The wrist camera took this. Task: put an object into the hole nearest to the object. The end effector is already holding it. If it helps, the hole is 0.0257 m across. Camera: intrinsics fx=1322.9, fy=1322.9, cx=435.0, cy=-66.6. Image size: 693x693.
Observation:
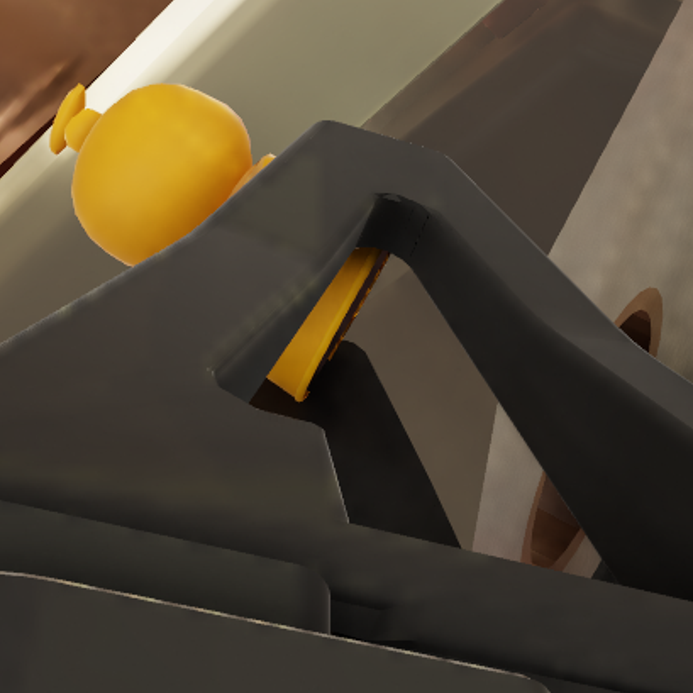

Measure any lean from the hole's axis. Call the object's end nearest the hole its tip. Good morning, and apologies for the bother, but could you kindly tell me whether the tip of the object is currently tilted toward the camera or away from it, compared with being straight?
Toward
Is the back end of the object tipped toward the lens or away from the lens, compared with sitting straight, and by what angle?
Away from the lens, 4.0°
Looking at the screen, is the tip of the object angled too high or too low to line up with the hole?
Too low
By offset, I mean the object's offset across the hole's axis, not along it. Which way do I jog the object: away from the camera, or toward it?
toward
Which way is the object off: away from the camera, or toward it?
away
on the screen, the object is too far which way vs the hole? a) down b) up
b
